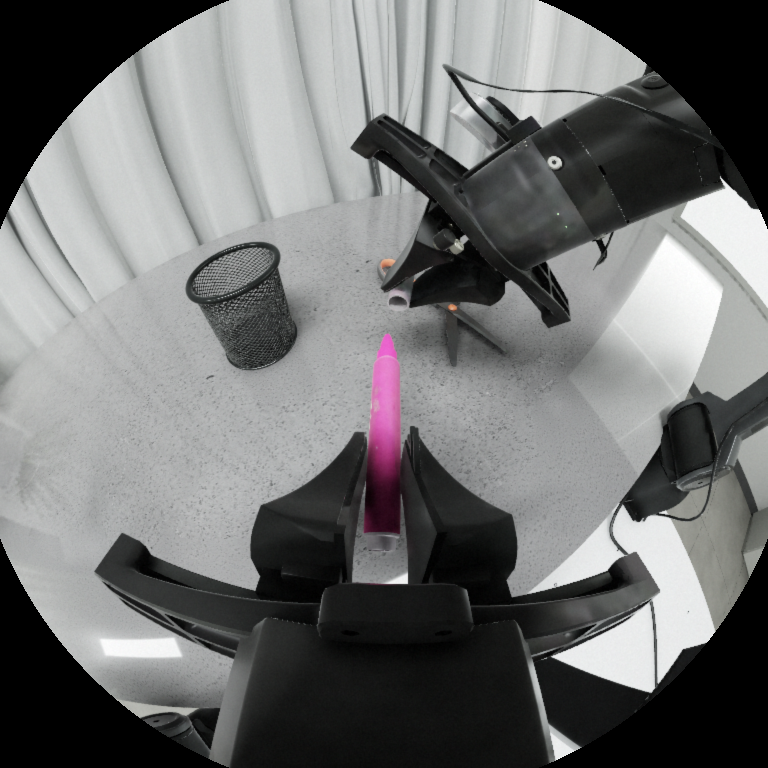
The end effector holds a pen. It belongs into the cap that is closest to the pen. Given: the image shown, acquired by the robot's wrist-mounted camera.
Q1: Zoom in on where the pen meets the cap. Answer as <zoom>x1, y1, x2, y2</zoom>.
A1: <zoom>330, 260, 440, 370</zoom>
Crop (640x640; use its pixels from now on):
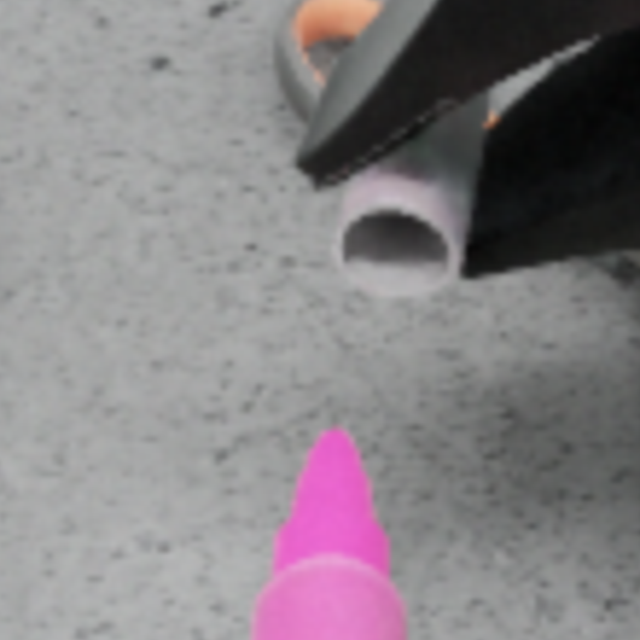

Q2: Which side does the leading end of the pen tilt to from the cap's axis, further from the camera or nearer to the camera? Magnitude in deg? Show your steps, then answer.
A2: If it were straight, the pen would be seen about 50° from end-on
It's seen about 43° from end-on
Its rear end leans 50 - 43 = 7° nearer to the camera, so its leading end points further from the camera
Final answer: 7° further

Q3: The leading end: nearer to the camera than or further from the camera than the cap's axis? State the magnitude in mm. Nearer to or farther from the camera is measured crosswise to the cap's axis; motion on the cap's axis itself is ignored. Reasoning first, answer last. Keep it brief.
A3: Leading end at (334, 432), cap at (395, 251)
Gap along the axis ≈ 24.8 mm
Pushed straight in, it lands at (370, 274)
Its miss has a component of 27.8 px further from the camera
Scale that way ≈ 6.19 px/mm
Offset = 27.8 / 6.19 = 4.5 mm
Final answer: 4.5 mm further

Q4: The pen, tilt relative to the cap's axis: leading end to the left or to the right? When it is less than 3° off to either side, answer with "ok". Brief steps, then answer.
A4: Leading end at (334, 432)
20 mm back along its center line: (331, 570)
If it were straight, that would be at (301, 581)
The difference has a component of 26.9 px to the right
At about 10.06 px/mm, that's 26.9 / 10.06 = 2.7 mm
Its rear end leans asin(2.7 / 20) = 8° that way, so its leading end points to the left
Final answer: Left

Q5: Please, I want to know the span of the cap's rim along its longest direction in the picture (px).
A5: 109

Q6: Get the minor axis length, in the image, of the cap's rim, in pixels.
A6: 79

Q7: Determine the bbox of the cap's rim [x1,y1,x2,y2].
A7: [341, 210, 448, 291]

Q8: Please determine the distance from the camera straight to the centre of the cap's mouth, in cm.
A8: 19.2 cm

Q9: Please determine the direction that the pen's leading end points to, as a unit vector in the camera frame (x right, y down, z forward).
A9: [0.03, -0.80, 0.61]

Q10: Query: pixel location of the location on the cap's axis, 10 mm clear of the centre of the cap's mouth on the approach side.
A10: (381, 312)

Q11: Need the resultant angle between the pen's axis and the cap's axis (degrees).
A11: 11
